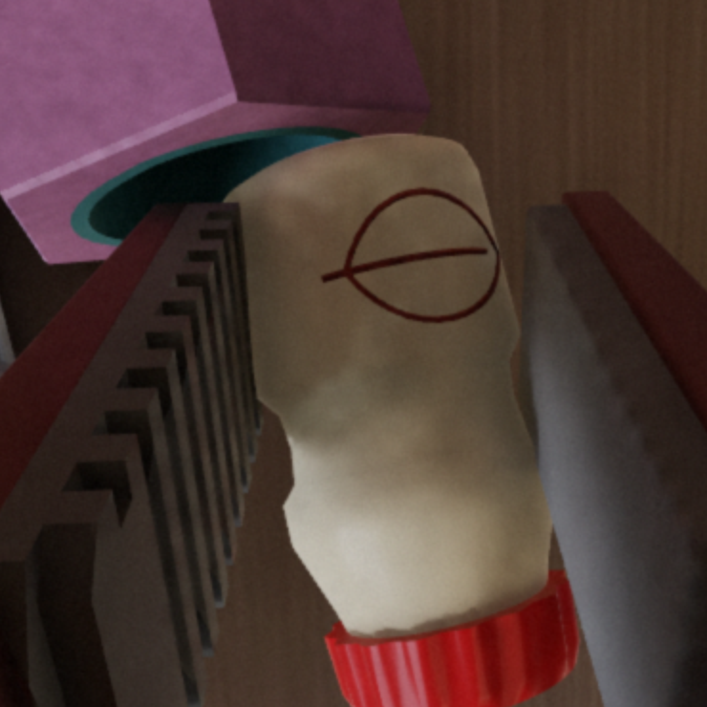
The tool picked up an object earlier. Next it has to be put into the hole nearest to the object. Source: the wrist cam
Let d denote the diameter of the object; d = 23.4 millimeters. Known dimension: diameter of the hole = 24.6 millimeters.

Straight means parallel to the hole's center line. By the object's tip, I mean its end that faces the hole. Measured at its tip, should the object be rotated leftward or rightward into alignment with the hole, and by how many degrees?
Leftward, 3.2°
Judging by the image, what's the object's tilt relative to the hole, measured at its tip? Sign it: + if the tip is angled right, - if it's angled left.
3.2°
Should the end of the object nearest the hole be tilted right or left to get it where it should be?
left
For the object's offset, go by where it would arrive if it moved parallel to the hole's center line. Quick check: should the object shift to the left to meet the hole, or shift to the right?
It should shift to the left.
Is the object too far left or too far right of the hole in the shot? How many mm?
Right, 10.4 mm
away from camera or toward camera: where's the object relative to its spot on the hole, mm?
toward camera, 2.4 mm
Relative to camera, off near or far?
Near
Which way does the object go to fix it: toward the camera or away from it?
Away from the camera, 2.4 mm.
